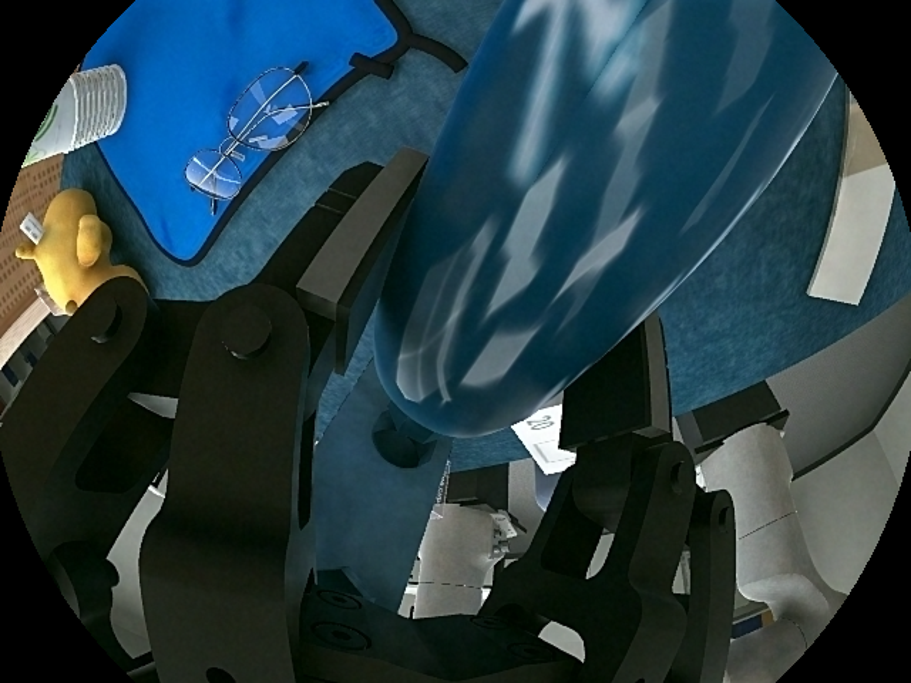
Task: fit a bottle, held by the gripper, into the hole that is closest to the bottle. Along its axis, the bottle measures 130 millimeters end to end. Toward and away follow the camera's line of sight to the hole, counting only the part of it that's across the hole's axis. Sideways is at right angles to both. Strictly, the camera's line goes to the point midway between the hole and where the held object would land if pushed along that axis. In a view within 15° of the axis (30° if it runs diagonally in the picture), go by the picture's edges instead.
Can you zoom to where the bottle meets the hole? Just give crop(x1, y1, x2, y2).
crop(300, 110, 700, 510)
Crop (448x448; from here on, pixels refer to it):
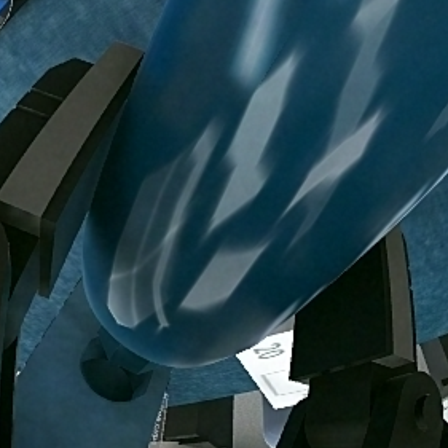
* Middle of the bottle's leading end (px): (135, 338)
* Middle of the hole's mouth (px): (117, 366)
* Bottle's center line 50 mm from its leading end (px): (220, 217)
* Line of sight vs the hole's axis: 32°
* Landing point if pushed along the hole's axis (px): (121, 357)
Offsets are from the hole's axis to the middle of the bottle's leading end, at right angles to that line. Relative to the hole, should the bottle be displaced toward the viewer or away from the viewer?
Toward the viewer
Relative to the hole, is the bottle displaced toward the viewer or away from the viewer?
Away from the viewer
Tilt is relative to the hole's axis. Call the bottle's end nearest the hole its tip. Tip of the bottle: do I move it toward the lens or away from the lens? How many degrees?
Toward the lens, 8°
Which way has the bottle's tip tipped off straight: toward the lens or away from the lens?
Away from the lens, by 8°.
